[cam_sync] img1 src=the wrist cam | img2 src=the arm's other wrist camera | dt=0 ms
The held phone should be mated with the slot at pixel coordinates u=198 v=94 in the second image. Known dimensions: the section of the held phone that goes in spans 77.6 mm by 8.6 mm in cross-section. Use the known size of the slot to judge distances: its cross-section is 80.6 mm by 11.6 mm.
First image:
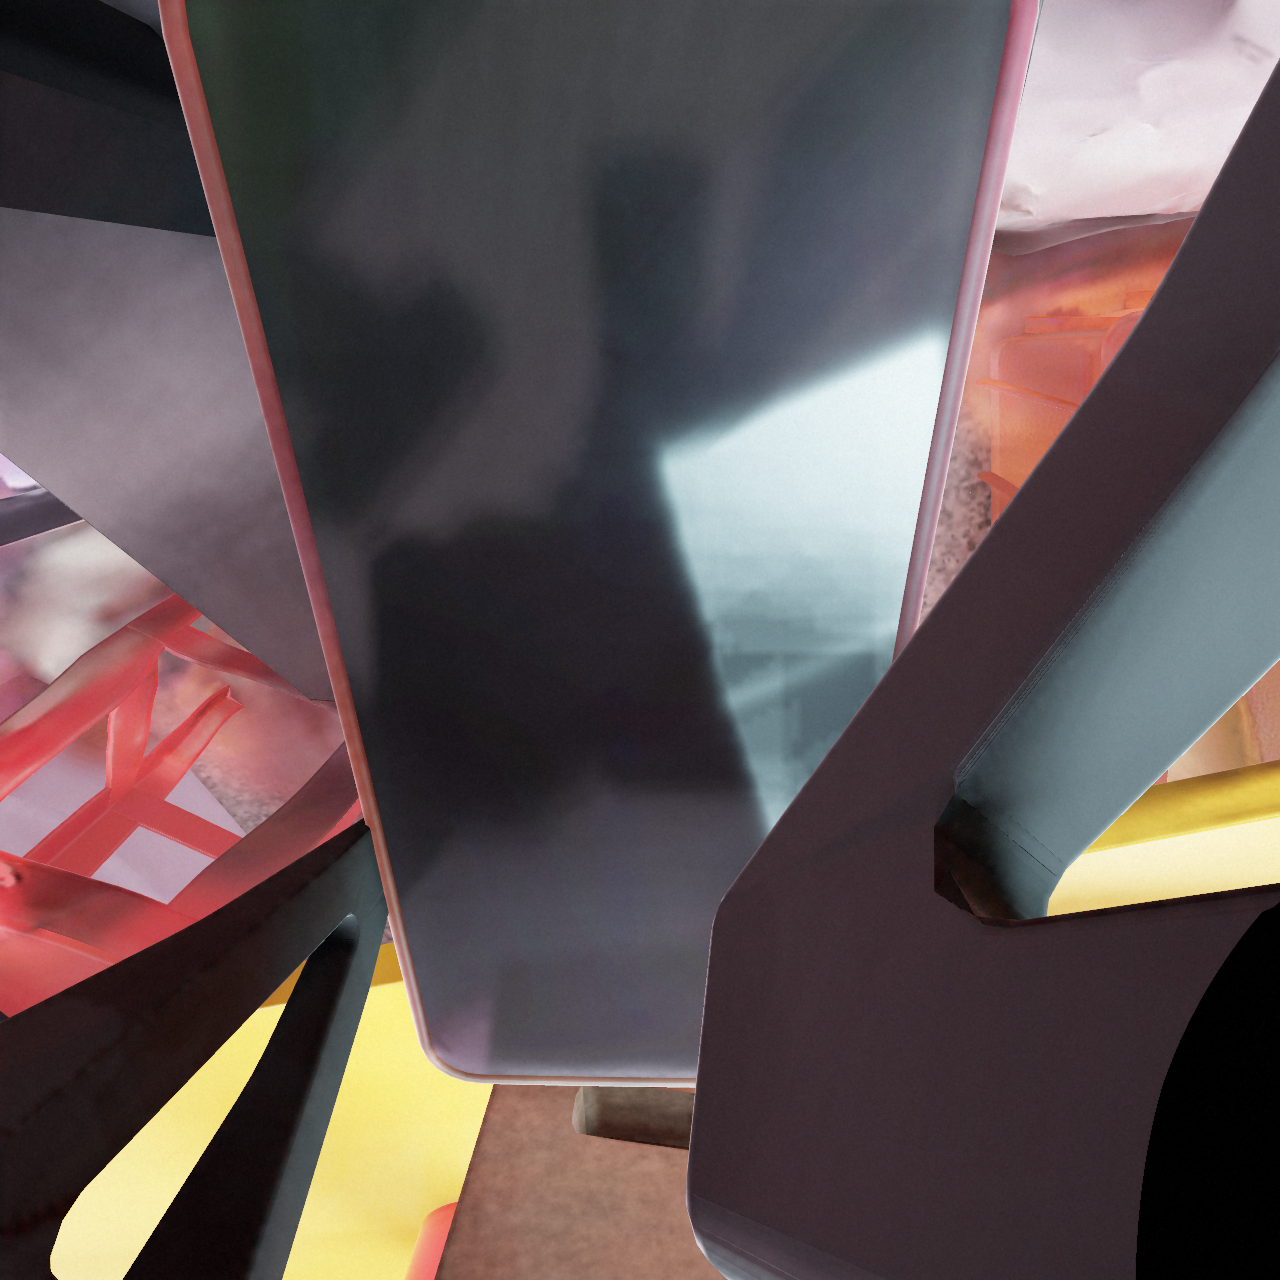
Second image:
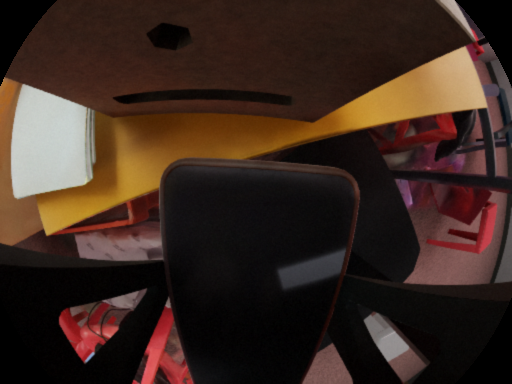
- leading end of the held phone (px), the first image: (626, 1069)
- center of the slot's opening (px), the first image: (757, 1128)
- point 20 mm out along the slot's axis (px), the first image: (763, 1072)
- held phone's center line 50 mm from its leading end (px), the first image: (622, 878)
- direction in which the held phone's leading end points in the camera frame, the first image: [0.01, 0.90, 0.43]
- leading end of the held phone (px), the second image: (263, 160)
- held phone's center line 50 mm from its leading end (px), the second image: (254, 283)
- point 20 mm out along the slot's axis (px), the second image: (193, 142)
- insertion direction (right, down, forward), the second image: [0.06, -0.99, -0.11]
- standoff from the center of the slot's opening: 26.1 mm
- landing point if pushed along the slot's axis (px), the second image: (267, 92)
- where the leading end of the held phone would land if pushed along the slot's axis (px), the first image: (629, 1144)
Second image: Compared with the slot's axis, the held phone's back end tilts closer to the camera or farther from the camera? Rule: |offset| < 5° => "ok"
ok
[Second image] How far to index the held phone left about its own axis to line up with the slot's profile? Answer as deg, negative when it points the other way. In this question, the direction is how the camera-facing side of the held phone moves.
-5.9
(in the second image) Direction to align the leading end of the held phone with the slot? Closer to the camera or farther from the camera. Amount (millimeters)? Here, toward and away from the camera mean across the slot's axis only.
farther, 7.8 mm
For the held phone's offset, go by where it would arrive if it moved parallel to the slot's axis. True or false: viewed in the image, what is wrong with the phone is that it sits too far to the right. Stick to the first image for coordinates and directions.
False
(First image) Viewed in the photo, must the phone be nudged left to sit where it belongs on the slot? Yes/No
No
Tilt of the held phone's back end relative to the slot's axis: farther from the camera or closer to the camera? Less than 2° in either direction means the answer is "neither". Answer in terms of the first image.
neither
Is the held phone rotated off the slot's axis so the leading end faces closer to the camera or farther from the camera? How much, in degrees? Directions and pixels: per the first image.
closer, 0.7°
